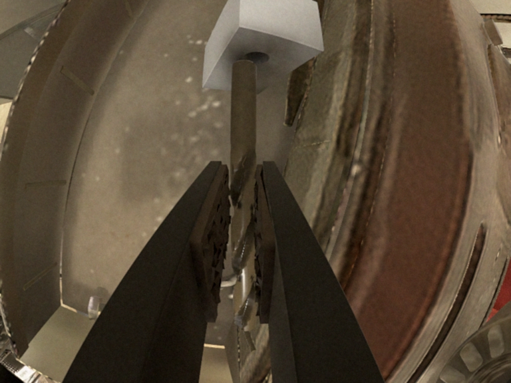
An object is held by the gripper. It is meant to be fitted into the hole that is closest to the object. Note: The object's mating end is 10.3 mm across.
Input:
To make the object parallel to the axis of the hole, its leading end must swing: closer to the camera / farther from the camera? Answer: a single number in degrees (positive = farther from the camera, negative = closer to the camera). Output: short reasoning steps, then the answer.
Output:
If it were straight, the object would be seen about 62° from end-on
It's seen about 61° from end-on
Its tail end leans 62 - 61 = 1° closer to the camera, so its leading end points farther from the camera
=> -1
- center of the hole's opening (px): (256, 58)
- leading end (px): (244, 64)
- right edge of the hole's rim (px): (269, 58)
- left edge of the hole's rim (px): (242, 58)
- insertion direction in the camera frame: [0.00, -1.00, -0.09]
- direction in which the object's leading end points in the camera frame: [0.00, -1.00, -0.07]
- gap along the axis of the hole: 2.5 mm
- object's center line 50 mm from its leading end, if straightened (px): (243, 182)
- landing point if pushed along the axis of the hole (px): (244, 59)
